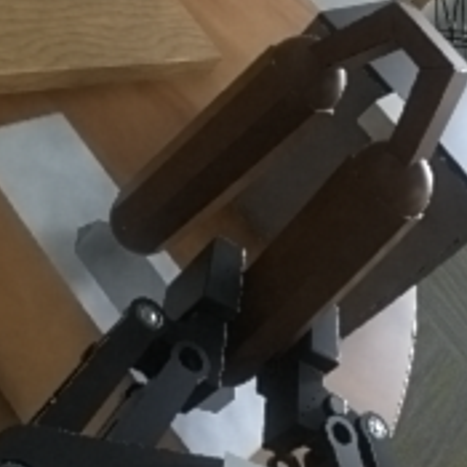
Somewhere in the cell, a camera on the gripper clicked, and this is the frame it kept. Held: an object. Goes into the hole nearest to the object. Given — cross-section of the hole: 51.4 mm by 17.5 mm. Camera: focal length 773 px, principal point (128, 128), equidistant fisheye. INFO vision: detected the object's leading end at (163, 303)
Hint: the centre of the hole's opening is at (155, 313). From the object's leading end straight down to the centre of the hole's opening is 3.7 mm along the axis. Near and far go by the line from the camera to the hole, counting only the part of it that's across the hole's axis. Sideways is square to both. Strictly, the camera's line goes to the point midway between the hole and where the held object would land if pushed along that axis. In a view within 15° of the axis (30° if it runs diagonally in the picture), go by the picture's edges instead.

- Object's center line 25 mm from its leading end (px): (235, 235)
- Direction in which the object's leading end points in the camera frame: [-0.55, 0.67, 0.50]
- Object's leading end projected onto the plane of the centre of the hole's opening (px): (154, 312)

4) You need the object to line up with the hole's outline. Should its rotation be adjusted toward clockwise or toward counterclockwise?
It should be adjusted toward counterclockwise.

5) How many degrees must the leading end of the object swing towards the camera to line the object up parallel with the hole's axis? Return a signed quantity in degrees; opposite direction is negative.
-6

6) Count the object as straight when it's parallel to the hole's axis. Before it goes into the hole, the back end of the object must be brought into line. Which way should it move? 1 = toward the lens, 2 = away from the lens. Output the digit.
1
